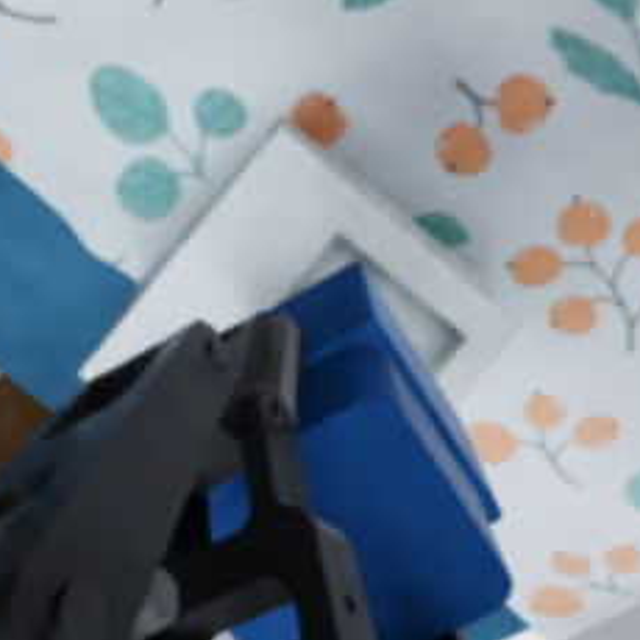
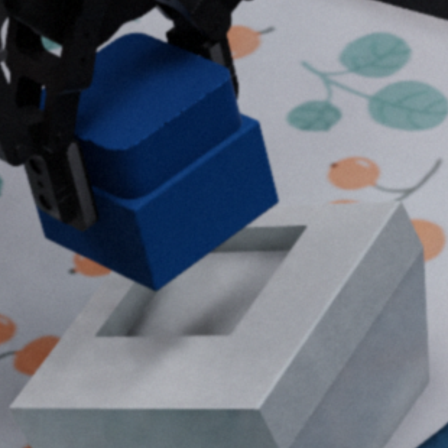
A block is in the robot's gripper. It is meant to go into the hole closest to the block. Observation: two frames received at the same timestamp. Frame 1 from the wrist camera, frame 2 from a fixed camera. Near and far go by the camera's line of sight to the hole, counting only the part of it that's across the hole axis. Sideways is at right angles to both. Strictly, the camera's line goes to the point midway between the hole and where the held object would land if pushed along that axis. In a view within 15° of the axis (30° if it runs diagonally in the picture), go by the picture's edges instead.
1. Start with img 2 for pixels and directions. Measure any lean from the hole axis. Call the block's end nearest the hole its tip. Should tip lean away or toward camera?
toward
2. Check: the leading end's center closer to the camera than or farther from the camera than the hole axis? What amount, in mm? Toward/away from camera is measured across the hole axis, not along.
closer, 16 mm
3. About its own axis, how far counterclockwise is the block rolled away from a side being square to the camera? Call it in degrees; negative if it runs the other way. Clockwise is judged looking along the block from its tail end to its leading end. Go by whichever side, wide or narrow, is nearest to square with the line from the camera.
33.7
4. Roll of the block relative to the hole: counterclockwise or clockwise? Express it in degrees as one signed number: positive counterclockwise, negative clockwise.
-18.0
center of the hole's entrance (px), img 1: [348, 352]
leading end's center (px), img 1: [320, 393]
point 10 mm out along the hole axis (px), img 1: [353, 361]
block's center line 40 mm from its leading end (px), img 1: [327, 491]
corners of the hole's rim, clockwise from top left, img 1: [337, 230], [468, 337], [359, 469], [225, 366]
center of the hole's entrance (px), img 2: [201, 281]
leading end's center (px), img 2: [161, 221]
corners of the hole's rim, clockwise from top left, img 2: [173, 229], [308, 225], [230, 335], [93, 337]
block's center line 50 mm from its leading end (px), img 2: [131, 109]
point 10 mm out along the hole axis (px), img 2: [190, 260]
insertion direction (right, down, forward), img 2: [0.42, 0.80, 0.43]
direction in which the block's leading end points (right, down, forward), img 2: [0.23, 0.82, 0.52]
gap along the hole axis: 39 mm
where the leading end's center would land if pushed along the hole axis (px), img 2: [204, 303]
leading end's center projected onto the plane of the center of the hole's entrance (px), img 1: [305, 349]
